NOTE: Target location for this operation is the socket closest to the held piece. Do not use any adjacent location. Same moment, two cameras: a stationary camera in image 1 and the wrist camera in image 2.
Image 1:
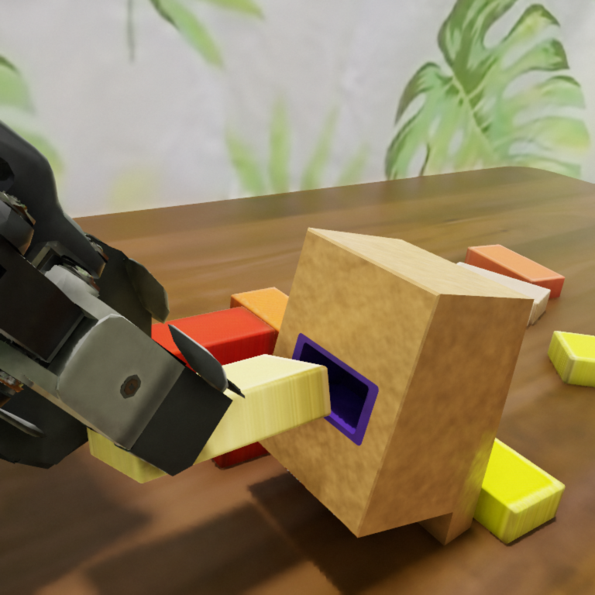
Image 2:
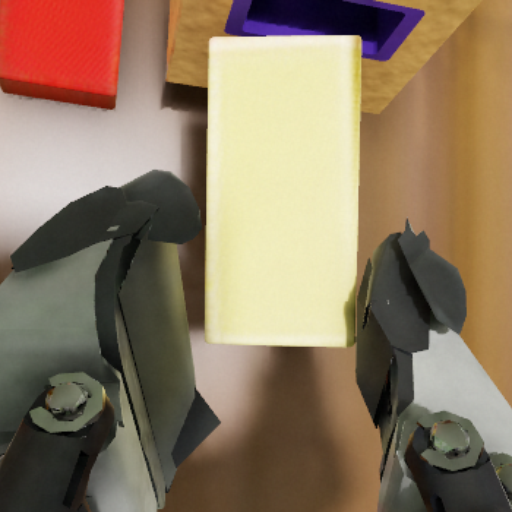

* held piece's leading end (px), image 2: (286, 48)
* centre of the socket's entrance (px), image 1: (328, 386)
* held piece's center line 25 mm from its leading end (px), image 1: (227, 404)
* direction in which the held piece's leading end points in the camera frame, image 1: [0.77, -0.16, 0.62]
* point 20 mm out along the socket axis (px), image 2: (320, 114)
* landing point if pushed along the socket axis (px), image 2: (287, 22)
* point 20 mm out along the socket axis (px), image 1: (274, 390)
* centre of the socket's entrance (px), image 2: (321, 22)
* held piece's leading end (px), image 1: (297, 382)

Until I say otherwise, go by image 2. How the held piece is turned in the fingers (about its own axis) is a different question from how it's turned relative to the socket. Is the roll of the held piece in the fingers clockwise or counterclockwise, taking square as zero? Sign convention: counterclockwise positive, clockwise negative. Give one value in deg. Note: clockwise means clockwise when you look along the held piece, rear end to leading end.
3

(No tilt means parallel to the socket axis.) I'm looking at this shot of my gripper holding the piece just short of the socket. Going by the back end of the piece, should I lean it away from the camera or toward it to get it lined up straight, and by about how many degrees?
Toward the camera, 11°

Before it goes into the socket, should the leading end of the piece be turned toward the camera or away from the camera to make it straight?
away
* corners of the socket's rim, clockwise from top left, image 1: (304, 341), (369, 387), (353, 435), (291, 385)
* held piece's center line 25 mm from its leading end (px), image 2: (284, 173)

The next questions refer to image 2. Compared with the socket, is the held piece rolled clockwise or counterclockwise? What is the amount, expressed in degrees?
counterclockwise, 19°

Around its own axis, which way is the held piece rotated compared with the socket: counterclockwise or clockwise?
counterclockwise
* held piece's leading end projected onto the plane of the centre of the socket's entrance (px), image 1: (312, 381)

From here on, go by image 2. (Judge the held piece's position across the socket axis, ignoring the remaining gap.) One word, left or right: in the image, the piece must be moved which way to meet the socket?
right

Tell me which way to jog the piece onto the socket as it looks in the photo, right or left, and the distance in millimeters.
Right, 7 millimeters

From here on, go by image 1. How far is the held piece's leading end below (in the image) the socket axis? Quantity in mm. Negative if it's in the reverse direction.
-2

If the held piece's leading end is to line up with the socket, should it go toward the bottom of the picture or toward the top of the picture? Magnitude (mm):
down, 2 mm
